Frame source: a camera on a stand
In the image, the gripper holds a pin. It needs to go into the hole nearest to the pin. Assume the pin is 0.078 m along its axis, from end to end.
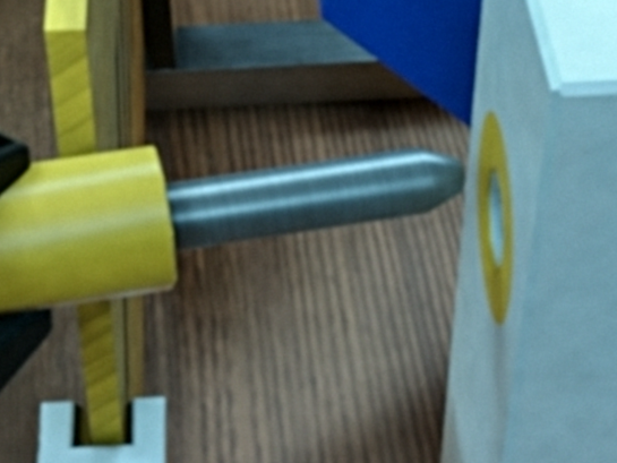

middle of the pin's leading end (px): [461, 175]
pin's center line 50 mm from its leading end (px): [46, 235]
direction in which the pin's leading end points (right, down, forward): [0.98, -0.15, 0.13]
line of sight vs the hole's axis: 80.7 degrees
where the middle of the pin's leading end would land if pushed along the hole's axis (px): [493, 173]
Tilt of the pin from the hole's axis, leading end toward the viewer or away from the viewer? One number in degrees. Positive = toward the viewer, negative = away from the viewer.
-7.5
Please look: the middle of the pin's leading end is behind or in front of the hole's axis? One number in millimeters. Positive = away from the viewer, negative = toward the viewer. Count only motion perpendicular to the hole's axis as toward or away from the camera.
-0.8
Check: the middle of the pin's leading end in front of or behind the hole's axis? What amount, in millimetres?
in front, 0.8 mm
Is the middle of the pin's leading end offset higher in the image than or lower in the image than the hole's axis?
higher
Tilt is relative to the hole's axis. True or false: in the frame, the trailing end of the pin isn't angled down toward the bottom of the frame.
False
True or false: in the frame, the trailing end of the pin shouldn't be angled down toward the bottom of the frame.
True
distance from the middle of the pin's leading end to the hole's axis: 5.4 mm
